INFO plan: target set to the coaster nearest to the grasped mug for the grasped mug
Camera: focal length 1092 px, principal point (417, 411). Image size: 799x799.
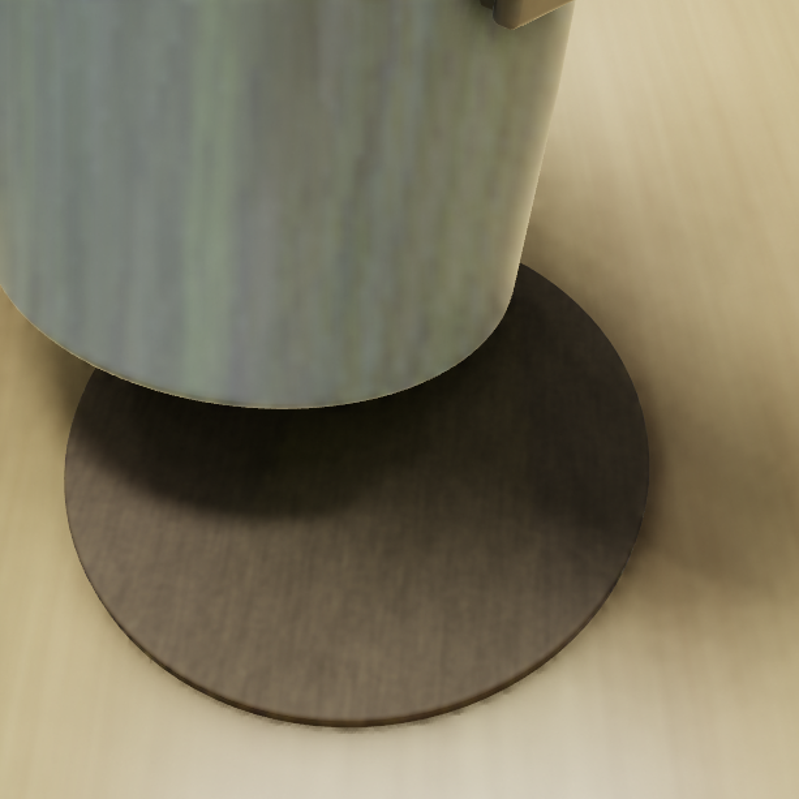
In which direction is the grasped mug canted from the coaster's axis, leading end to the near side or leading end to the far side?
near side

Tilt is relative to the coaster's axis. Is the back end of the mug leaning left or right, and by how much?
Right, 12°

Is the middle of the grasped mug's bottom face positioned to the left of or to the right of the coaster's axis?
left

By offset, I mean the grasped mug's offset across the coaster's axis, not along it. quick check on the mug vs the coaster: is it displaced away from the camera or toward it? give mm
away from the camera, 31.0 mm
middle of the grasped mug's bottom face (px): (260, 237)
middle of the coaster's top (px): (358, 434)
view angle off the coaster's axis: 33°
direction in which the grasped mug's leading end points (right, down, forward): [-0.16, 0.72, 0.67]
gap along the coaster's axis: 19.3 mm
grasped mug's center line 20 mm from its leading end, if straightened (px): (245, 151)
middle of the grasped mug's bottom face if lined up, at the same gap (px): (352, 368)
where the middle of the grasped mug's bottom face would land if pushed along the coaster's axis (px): (273, 308)
